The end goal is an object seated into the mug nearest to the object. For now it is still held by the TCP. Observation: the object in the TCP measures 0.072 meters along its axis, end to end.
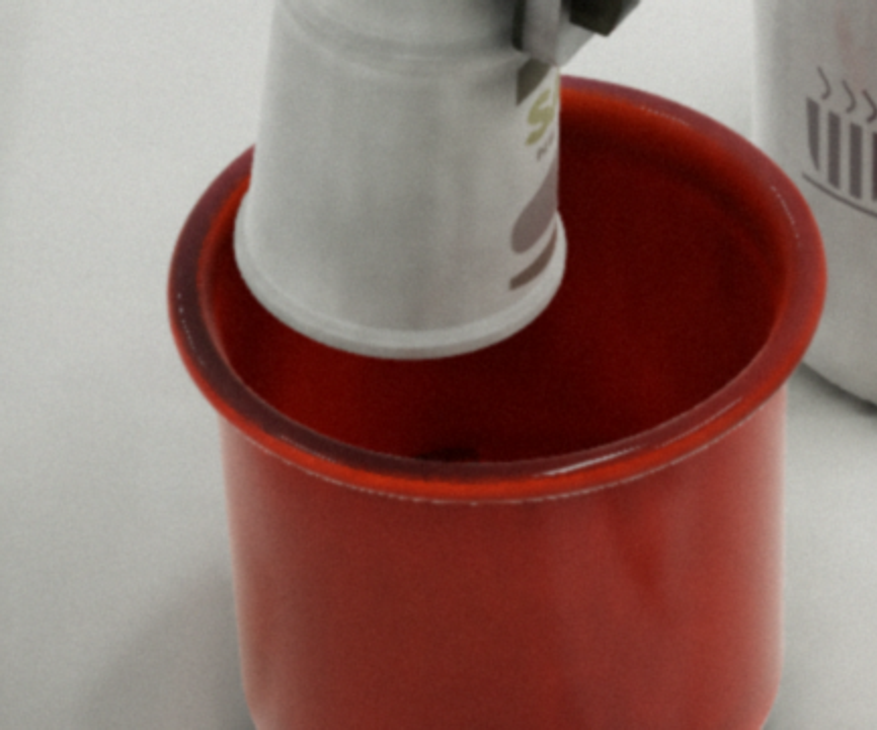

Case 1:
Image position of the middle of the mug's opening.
(498, 267)
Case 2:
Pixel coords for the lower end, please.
(399, 250)
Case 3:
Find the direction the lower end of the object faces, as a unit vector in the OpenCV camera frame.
[-0.09, 0.74, 0.67]
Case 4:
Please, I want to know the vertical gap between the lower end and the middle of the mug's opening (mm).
7 mm
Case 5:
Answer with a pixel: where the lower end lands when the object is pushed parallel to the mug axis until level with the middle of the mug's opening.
(402, 290)
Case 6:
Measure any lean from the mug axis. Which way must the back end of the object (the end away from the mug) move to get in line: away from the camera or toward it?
Away from the camera
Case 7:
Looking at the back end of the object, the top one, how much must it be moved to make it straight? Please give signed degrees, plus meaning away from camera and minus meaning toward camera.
+3°
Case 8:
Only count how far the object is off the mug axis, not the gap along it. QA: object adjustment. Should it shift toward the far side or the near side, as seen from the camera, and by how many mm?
Far side, 4 mm
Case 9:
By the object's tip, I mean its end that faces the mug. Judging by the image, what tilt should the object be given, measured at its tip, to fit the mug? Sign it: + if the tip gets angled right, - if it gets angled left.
6°
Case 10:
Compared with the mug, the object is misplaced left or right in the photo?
Left
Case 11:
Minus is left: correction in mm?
13 mm
